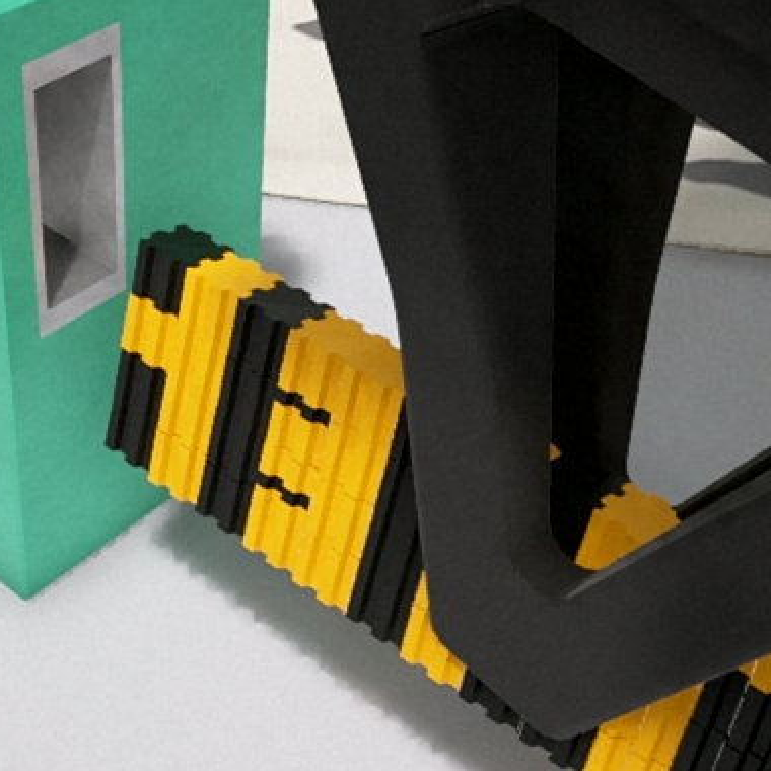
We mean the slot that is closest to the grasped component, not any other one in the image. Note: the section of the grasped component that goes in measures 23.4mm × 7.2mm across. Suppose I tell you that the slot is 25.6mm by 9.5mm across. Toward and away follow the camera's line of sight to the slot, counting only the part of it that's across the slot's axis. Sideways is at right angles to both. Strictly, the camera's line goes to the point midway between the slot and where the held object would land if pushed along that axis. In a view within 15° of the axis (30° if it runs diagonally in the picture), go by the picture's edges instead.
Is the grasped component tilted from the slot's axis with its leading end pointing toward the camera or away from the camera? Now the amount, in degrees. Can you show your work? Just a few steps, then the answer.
If it were straight, the grasped component would be seen about 56° from end-on
It's seen about 55° from end-on
Its back end leans 56 - 55 = 1° toward the camera, so its leading end points away from the camera
=> Away, 1°

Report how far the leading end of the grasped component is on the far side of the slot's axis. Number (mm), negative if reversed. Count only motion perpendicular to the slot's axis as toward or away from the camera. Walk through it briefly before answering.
Leading end at (141, 334), slot at (78, 186)
Gap along the axis ≈ 9.4 mm
Pushed straight in, it lands at (76, 292)
Its miss has a component of 56.2 px away from the camera
Scale that way ≈ 6.34 px/mm
Offset = 56.2 / 6.34 = 8.9 mm
=> 8.9

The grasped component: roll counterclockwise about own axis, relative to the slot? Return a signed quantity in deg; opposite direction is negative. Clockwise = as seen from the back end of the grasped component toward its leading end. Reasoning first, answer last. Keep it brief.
Across its leading end, its midline runs from (123, 433) to (159, 229)
Matched to the slot, that would run from (143, 422) to (138, 238)
So it's rolled about 14° clockwise
=> -14

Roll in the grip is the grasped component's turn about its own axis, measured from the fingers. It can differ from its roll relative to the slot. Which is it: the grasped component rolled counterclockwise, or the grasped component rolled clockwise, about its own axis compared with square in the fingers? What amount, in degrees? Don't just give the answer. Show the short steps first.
Across its leading end, its midline runs from (123, 433) to (159, 229)
Square in the fingers, that would run from (132, 429) to (150, 232)
So it's rolled about 6° clockwise
=> Clockwise, 6°
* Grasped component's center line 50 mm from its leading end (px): (559, 604)
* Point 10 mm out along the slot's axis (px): (150, 229)
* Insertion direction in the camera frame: [-0.76, -0.43, 0.48]
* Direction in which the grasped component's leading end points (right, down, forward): [-0.76, -0.42, 0.50]
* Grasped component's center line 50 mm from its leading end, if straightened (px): (561, 607)
